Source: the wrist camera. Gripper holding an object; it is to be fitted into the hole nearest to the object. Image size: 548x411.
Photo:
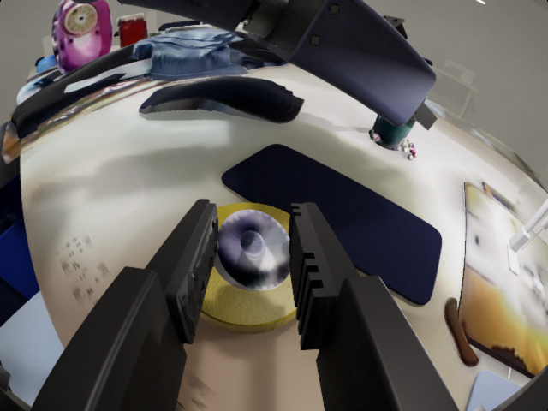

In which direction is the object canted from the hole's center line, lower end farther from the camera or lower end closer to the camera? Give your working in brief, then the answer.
If it were straight, the object would be seen about 32° from end-on
It's seen about 6° from end-on
Its tail end leans 32 - 6 = 26° closer to the camera, so its lower end points farther from the camera
So: Farther

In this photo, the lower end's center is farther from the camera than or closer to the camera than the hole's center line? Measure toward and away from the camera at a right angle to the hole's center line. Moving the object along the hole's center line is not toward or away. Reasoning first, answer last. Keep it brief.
Lower end at (256, 254), hole at (247, 254)
Gap along the axis ≈ 23.3 mm
Pushed straight in, it lands at (254, 284)
Its miss has a component of 30.2 px closer to the camera
Scale that way ≈ 2.05 px/mm
Offset = 30.2 / 2.05 = 14.7 mm
So: Closer

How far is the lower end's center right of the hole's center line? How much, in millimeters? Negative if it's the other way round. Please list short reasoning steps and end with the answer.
Lower end at (256, 254), hole at (247, 254)
Gap along the axis ≈ 23.3 mm
Pushed straight in, it lands at (254, 284)
Its miss has a component of 8.1 px right
Scale that way ≈ 2.37 px/mm
Offset = 8.1 / 2.37 = 3.4 mm
So: 3.4

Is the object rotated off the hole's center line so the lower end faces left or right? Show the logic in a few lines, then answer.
Lower end at (256, 254)
10 mm back along its center line: (256, 250)
If it were straight, that would be at (258, 235)
The difference has a component of 1.8 px left
At about 3.49 px/mm, that's 1.8 / 3.49 = 0.5 mm
Its tail end leans asin(0.5 / 10) = 3° that way, so its lower end points right
So: Right

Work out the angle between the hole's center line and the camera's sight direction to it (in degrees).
32°

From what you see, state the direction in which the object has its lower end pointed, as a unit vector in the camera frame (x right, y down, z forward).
[-0.05, 0.31, 0.95]
